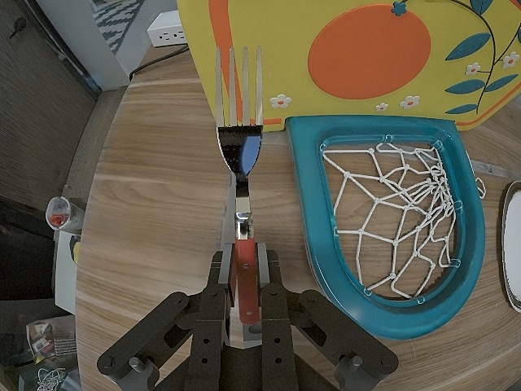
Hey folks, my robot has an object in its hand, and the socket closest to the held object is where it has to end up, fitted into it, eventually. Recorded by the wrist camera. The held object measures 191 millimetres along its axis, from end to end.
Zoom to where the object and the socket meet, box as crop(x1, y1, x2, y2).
crop(190, 260, 300, 370)
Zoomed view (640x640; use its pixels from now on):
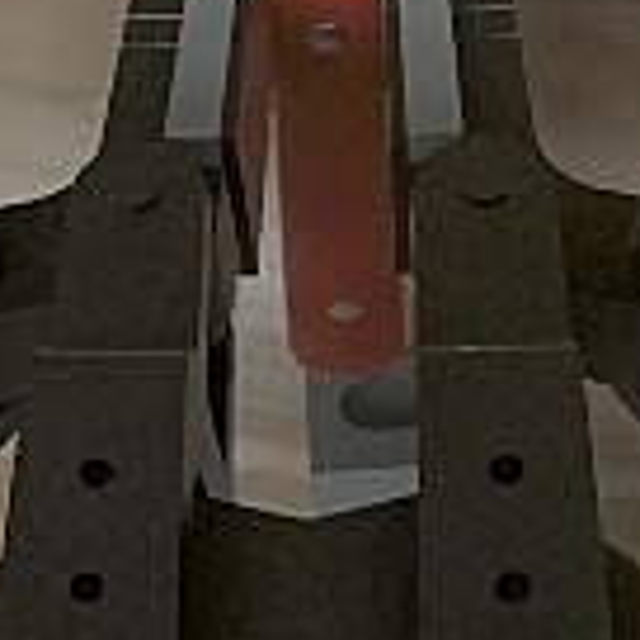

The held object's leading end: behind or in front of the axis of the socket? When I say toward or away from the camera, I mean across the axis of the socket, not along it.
in front

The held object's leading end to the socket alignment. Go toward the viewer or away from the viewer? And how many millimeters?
6 mm away
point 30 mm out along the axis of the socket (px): [387, 273]

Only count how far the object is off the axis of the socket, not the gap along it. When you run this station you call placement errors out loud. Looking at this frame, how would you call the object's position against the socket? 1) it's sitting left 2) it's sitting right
1

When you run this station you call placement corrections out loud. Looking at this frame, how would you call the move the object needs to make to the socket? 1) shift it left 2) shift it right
2
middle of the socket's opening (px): [397, 401]
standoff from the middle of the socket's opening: 18 mm
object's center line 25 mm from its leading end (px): [341, 254]

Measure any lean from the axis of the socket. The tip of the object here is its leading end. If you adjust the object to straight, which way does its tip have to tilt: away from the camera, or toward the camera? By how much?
Toward the camera, 4.6 degrees

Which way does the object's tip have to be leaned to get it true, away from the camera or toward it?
Toward
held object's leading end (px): [349, 362]
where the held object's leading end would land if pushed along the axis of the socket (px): [358, 434]

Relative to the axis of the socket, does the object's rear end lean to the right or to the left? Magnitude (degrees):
1.3° right
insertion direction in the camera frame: [0.04, 0.95, 0.30]
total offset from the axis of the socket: 9 mm
